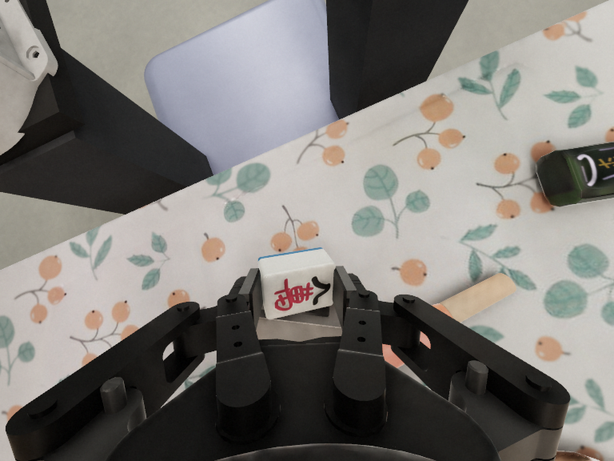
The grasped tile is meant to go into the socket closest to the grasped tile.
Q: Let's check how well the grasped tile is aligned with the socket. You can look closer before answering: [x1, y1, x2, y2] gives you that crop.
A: [240, 210, 360, 330]
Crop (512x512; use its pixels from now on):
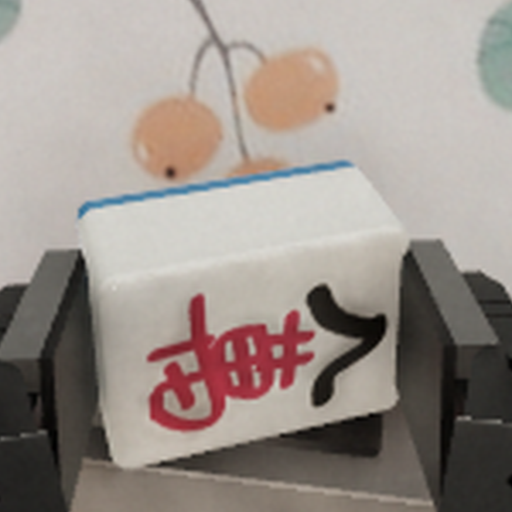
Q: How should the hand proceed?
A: Roll the grasped tile 26° clockwise, as seen from its tail end. Shift the grasped tile 2.7 mm away from the camera. Then push it straight in.
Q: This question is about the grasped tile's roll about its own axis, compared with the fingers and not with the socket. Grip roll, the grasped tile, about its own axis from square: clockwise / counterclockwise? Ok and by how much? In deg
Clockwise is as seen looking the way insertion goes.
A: Counterclockwise, 15°
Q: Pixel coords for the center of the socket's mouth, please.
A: (241,388)
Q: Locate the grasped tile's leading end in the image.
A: (243,394)
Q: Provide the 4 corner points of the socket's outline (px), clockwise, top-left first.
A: (122,328), (389,357), (380,459), (79,423)
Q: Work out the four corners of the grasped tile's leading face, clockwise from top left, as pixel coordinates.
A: (92,377), (349,324), (400,411), (116,477)
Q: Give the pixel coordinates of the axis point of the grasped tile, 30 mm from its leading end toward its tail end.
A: (239,226)
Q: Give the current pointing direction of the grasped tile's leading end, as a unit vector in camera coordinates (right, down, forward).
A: [0.00, 0.90, 0.43]
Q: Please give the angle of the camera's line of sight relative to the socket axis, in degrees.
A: 50°
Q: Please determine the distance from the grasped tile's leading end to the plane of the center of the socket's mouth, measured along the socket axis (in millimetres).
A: 1.3 mm
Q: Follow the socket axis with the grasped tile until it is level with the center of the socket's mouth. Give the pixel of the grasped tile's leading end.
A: (243,400)
